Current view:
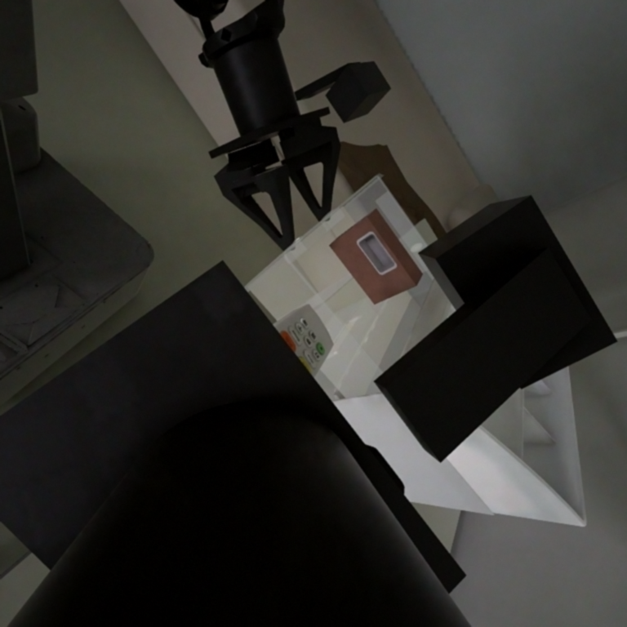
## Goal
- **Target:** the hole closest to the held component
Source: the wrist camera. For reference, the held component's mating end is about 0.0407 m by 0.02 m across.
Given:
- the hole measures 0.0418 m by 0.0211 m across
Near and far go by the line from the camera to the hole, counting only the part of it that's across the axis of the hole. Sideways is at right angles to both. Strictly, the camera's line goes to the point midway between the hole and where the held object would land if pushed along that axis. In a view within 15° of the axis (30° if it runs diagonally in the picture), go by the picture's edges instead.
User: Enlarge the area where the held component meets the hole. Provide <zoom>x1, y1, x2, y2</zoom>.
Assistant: <zoom>260, 180, 470, 390</zoom>
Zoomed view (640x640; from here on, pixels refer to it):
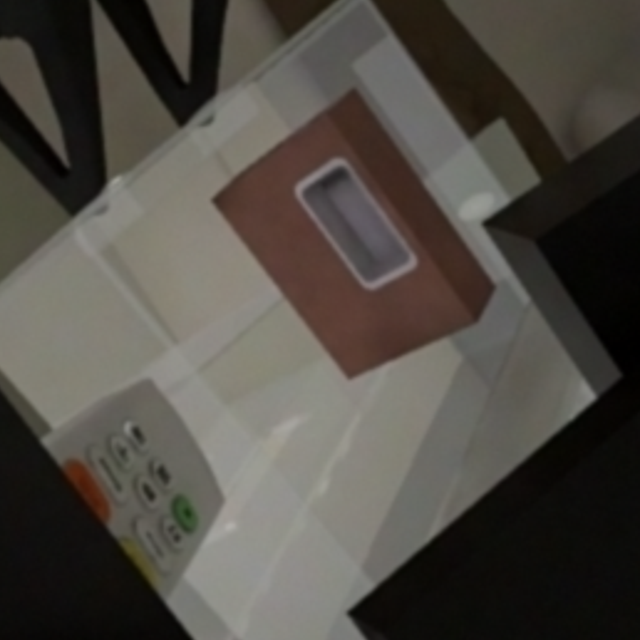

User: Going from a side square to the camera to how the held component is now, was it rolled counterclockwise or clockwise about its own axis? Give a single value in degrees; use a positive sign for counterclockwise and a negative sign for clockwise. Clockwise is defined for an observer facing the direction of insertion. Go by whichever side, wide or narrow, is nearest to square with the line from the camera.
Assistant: -21

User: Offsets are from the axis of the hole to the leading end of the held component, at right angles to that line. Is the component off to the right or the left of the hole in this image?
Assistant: The left

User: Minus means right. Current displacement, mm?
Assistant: 2.3 mm

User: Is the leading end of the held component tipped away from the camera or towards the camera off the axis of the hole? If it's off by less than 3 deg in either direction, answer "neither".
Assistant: Away

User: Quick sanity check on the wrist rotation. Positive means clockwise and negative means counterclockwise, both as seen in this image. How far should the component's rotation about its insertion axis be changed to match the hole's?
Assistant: -6°

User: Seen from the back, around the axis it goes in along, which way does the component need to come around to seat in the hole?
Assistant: Counterclockwise
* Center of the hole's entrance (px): (355,226)
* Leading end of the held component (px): (168,445)
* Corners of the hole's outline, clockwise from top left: (298,192), (342,162), (413,260), (366,285)
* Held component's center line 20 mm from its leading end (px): (130,485)
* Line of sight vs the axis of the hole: 33 deg
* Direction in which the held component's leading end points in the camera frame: [0.45, -0.46, 0.77]
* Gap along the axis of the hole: 130.2 mm
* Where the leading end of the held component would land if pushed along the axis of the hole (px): (349,222)
